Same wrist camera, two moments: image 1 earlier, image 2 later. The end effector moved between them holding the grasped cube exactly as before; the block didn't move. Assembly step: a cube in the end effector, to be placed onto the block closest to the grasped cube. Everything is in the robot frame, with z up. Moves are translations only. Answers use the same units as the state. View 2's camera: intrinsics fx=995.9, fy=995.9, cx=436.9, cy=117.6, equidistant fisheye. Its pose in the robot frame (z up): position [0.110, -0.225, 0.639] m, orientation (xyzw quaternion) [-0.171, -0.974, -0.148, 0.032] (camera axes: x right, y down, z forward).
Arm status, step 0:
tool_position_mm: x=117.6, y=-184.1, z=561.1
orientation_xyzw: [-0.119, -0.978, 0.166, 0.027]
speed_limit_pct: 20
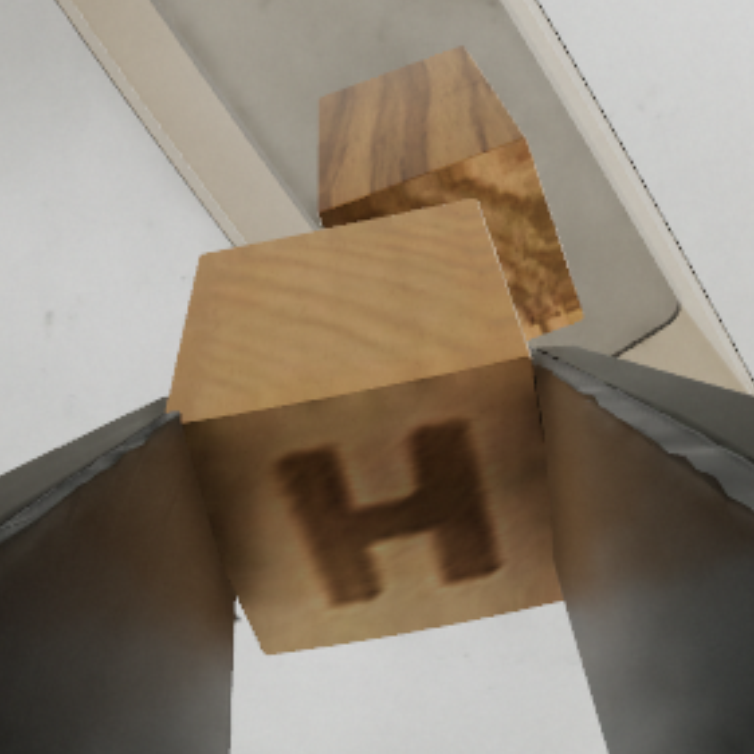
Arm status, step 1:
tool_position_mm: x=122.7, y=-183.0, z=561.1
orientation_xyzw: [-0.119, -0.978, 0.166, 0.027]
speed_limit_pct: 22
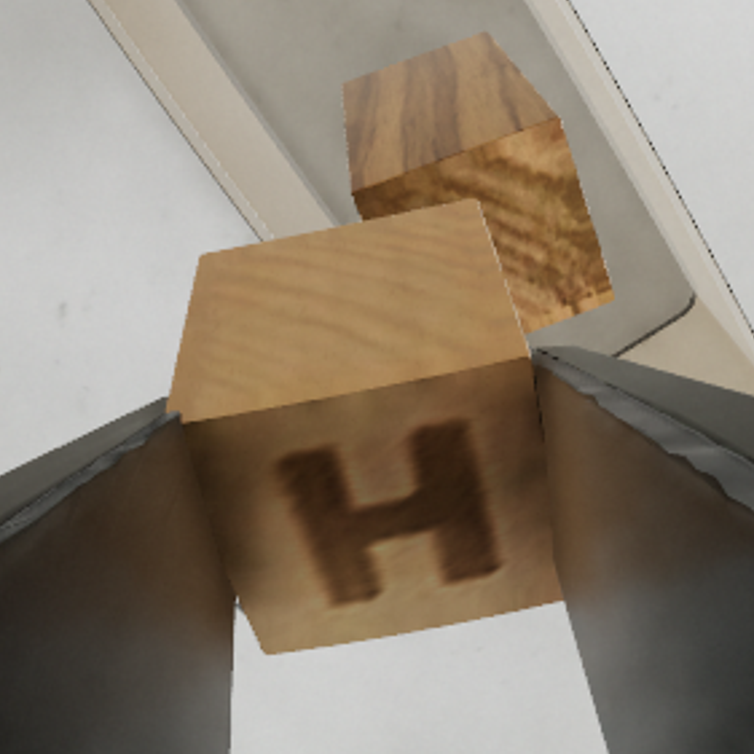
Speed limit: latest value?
22%
